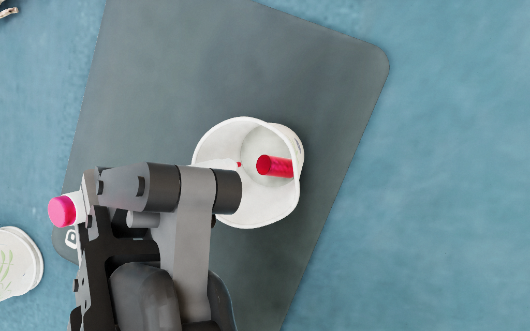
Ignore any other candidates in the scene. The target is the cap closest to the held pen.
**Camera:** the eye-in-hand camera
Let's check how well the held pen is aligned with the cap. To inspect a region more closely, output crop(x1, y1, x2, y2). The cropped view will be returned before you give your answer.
crop(200, 120, 300, 220)
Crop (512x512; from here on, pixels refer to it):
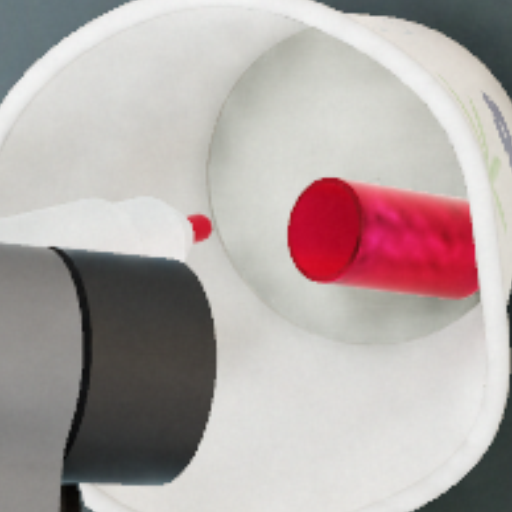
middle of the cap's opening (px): x=324, y=229
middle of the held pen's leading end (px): x=204, y=226
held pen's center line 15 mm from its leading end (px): x=140, y=243
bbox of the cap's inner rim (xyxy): [291, 183, 358, 276]
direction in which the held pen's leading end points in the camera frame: [0.51, -0.15, 0.85]
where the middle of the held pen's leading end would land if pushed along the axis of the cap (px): x=319, y=242
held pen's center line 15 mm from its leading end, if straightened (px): x=122, y=214
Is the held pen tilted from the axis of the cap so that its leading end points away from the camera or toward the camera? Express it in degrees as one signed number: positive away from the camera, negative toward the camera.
14
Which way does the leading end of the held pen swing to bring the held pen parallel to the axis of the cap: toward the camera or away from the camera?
toward
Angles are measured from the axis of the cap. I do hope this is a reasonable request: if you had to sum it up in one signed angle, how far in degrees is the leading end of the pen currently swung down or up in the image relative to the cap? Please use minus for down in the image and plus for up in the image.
+13°
